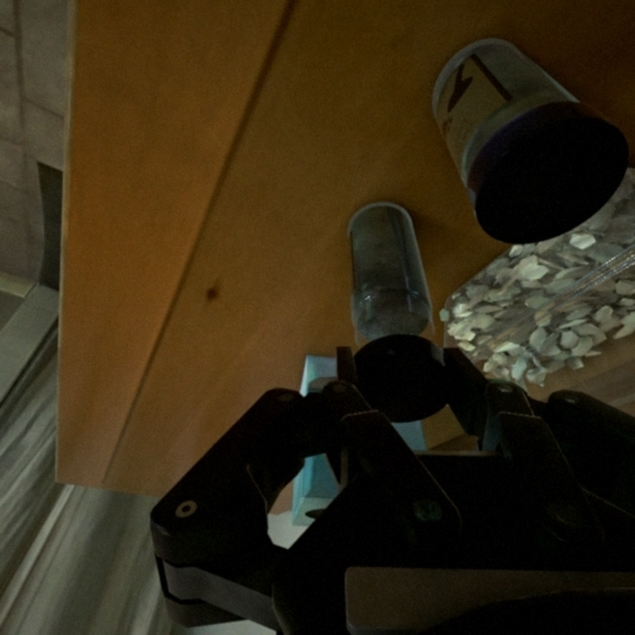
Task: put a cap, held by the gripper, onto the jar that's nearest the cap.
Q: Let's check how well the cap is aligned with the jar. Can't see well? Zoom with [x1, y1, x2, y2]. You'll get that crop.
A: [300, 250, 480, 430]
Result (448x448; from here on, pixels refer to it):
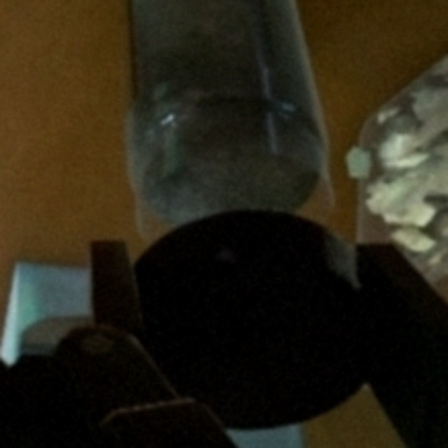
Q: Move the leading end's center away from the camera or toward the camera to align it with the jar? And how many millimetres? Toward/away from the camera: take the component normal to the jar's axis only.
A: away, 2.1 mm
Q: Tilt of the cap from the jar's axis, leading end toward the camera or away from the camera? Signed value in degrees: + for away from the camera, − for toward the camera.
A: +13
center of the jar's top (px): [229, 183]
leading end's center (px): [243, 300]
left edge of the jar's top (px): [141, 195]
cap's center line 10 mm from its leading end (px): [249, 341]
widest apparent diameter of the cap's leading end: 246 px
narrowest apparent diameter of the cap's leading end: 169 px
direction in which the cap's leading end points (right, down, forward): [0.07, -0.61, 0.79]
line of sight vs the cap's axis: 46°
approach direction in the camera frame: [0.02, -0.77, 0.64]
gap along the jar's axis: 29.5 mm
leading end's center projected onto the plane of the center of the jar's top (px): [226, 177]
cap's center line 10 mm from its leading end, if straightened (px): [250, 348]
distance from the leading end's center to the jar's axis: 2.2 mm
